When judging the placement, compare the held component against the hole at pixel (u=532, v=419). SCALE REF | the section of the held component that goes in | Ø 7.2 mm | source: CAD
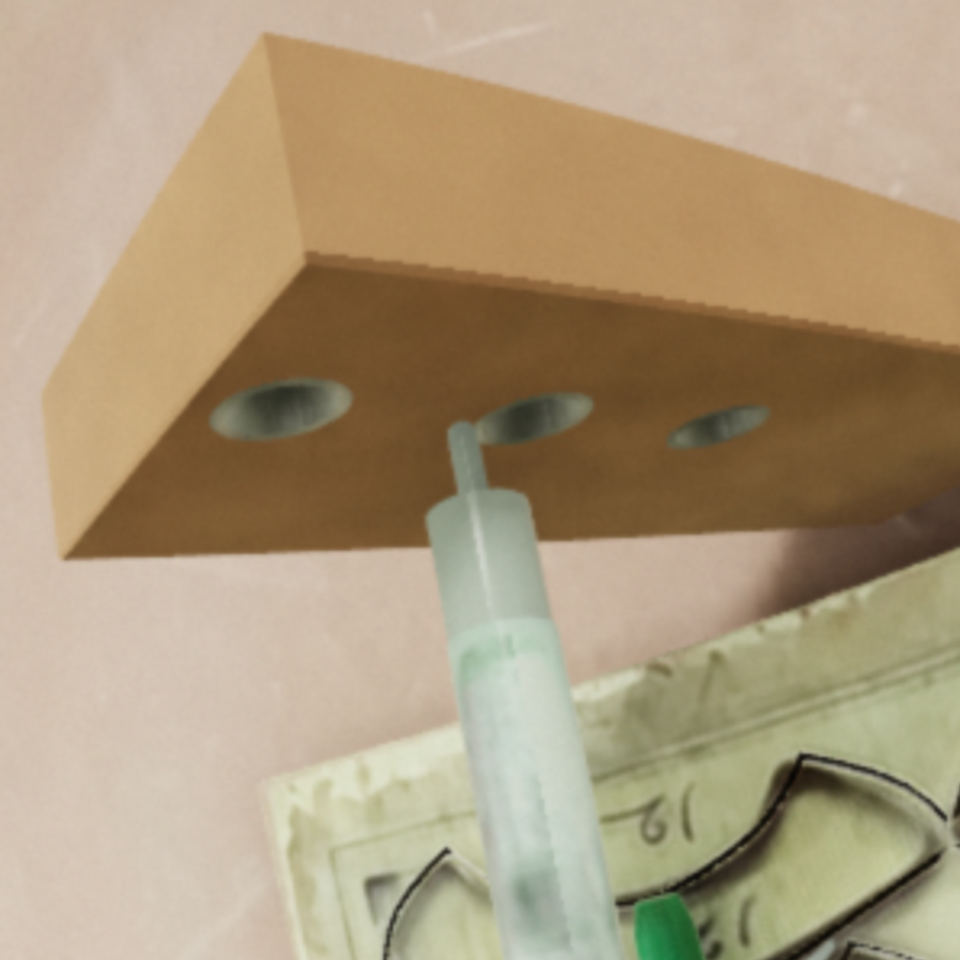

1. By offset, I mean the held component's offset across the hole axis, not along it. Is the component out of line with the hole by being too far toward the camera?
Yes
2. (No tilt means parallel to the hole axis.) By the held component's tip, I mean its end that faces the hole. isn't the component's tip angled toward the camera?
no
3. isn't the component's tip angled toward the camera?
no
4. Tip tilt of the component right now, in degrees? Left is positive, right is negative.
-2.3°
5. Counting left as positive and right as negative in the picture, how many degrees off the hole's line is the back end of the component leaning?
2.3°
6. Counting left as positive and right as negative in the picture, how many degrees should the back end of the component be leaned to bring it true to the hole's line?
-2.3°
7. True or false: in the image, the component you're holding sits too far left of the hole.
True
